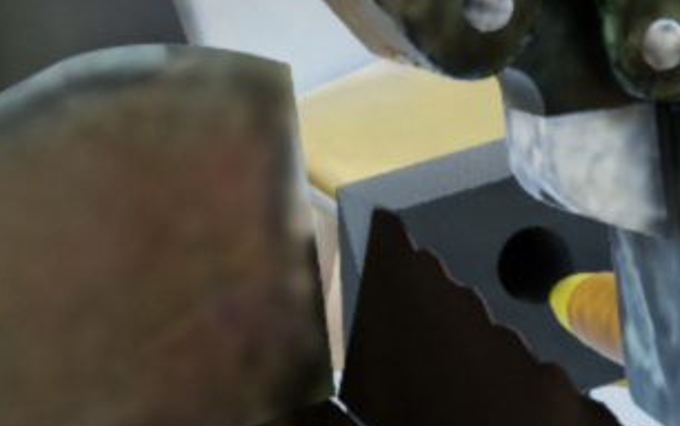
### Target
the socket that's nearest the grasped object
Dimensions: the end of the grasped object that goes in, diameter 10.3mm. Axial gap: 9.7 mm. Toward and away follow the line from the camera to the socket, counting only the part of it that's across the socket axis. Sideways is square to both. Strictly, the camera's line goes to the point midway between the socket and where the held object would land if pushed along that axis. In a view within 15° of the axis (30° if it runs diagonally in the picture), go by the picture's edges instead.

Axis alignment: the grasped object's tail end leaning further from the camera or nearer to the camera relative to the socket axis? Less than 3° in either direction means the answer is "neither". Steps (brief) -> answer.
Leading end at (566, 297)
10 mm back along its center line: (590, 305)
If it were straight, that would be at (589, 307)
The difference has a component of 0.3 px further from the camera
At about 7.06 px/mm, that's 0.3 / 7.06 = 0.0 mm
Its tail end leans asin(0.0 / 10) = 0° that way
=> neither
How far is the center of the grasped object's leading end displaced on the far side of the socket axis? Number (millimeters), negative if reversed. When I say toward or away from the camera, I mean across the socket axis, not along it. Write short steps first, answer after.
Leading end at (566, 297), socket at (535, 265)
Gap along the axis ≈ 9.7 mm
Pushed straight in, it lands at (545, 288)
Its miss has a component of 18.2 px further from the camera
Scale that way ≈ 6.71 px/mm
Offset = 18.2 / 6.71 = 2.7 mm
=> 2.7
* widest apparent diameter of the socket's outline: 79 px
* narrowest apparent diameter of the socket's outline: 74 px
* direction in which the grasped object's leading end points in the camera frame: [-0.30, -0.05, 0.95]
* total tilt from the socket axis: 2°
